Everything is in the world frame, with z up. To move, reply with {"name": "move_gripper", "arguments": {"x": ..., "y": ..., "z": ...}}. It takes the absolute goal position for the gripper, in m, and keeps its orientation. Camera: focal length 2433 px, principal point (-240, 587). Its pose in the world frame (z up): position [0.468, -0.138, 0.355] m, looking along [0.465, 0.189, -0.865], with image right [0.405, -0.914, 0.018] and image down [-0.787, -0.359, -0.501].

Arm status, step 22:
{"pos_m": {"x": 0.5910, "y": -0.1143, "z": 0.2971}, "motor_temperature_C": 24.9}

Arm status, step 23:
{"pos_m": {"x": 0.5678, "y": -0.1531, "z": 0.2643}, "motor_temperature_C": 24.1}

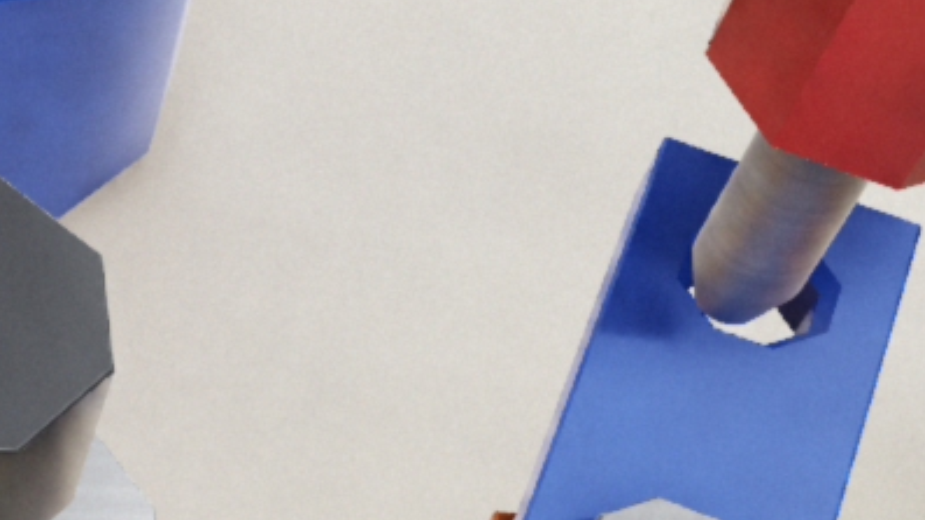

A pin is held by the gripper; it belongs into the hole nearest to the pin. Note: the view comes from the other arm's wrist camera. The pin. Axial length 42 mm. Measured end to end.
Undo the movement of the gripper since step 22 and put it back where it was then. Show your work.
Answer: Now at {"x": 0.5678, "y": -0.1531, "z": 0.2643}
Move by {"x": 0.0232, "y": 0.0388, "z": 0.0328}
x: 0.5678 + 0.0232 = 0.5910
y: -0.1531 + 0.0388 = -0.1143
z: 0.2643 + 0.0328 = 0.2971
So: {"name": "move_gripper", "arguments": {"x": 0.5910, "y": -0.1143, "z": 0.2971}}
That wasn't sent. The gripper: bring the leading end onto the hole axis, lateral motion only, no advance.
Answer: {"name": "move_gripper", "arguments": {"x": 0.5749, "y": -0.1556, "z": 0.2643}}
